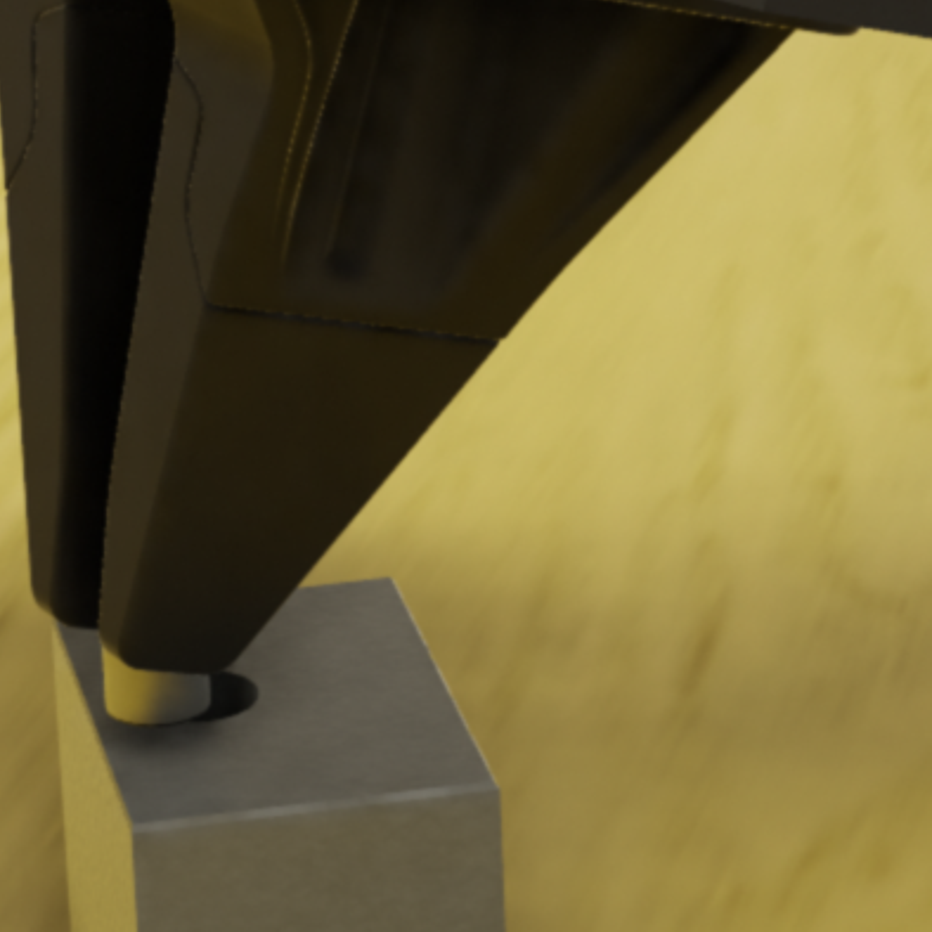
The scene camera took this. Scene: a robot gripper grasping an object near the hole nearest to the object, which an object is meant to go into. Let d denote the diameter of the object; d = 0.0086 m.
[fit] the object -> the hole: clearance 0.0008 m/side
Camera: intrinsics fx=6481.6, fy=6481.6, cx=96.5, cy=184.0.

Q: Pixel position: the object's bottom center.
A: (158,707)
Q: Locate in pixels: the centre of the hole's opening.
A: (197,695)
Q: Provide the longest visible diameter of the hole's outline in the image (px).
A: 123 px
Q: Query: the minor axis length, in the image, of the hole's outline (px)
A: 52 px
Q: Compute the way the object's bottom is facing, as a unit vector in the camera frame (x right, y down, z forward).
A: [0.05, 0.95, 0.32]
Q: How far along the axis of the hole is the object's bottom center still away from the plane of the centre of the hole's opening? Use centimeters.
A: 0.11 cm
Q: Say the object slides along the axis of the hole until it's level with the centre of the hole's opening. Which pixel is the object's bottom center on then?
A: (158,719)
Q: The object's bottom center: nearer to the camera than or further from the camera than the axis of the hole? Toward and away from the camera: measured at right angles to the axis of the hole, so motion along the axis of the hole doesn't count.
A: Nearer
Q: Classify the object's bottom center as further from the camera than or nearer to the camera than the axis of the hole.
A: Nearer
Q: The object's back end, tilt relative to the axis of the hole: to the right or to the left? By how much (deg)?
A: 0°
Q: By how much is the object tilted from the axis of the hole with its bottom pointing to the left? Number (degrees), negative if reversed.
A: 0
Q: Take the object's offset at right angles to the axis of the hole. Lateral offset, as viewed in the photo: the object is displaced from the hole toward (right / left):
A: Left
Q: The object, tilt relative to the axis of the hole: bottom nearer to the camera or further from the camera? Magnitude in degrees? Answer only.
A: Nearer, 2°
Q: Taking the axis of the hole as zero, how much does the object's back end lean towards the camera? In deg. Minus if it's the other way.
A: -2
